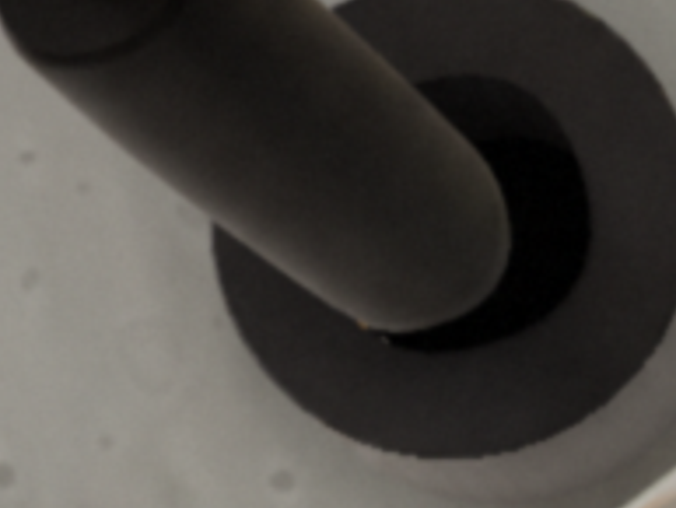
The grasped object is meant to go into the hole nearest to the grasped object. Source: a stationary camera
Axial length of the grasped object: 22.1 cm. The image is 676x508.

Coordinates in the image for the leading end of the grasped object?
[417, 237]
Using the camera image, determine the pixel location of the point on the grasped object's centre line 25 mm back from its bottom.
[322, 157]
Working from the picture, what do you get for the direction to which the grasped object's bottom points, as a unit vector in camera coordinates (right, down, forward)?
[0.21, 0.19, 0.96]
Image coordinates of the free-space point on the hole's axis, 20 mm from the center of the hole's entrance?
[413, 167]
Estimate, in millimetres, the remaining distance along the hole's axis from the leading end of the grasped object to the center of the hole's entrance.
Hard to tell from nearly end-on: roughly 0 to 23 mm. A side view would settle it.
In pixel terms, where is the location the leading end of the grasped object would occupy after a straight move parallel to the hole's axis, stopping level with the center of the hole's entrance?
[423, 243]
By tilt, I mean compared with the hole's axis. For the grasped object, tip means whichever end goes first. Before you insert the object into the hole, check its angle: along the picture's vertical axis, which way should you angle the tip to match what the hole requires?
Up
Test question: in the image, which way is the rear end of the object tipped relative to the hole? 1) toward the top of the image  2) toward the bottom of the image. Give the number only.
1
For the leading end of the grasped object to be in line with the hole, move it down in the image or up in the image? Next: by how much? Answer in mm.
2 mm up
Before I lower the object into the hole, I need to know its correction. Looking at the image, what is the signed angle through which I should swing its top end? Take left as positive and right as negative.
-6°
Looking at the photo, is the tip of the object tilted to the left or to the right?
To the right.
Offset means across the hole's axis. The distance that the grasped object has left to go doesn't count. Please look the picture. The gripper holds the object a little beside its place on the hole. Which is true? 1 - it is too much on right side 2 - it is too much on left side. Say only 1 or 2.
2
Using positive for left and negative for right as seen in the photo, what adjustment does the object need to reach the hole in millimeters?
-2 mm
